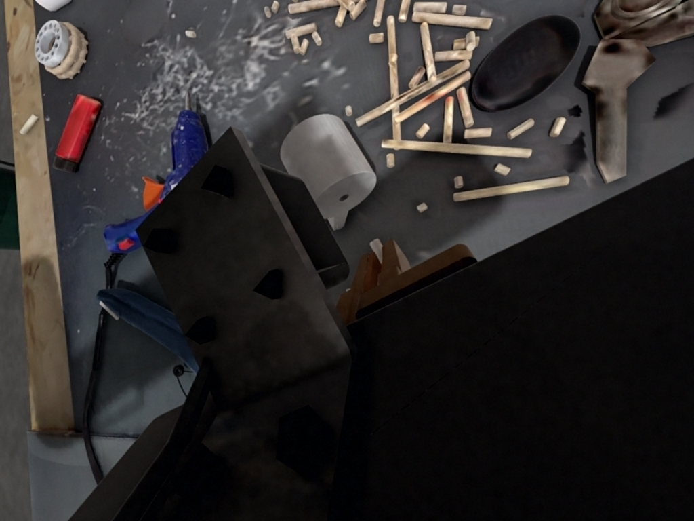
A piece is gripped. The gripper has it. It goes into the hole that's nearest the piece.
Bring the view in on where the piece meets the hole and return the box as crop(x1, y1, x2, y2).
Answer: crop(280, 120, 420, 260)
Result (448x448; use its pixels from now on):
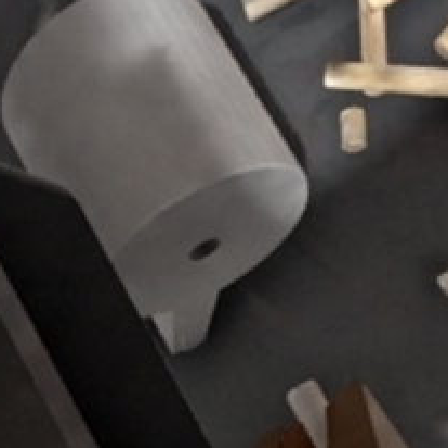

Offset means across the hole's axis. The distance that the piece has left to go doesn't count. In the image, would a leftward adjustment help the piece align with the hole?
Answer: Yes

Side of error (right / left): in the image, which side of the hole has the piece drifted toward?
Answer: Right

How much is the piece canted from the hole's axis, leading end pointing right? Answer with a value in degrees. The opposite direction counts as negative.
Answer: 1

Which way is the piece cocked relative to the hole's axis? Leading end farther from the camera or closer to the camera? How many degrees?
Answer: Closer, 1 degree
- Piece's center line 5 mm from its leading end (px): [316, 417]
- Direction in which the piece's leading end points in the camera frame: [-0.45, -0.88, 0.16]
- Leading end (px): [300, 388]
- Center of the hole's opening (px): [204, 249]
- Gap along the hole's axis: 29.1 mm
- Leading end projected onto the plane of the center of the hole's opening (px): [208, 228]

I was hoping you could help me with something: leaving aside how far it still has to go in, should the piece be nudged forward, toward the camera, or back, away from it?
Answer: back

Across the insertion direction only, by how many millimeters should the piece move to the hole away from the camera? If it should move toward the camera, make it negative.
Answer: +6.1 mm
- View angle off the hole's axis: 67 degrees
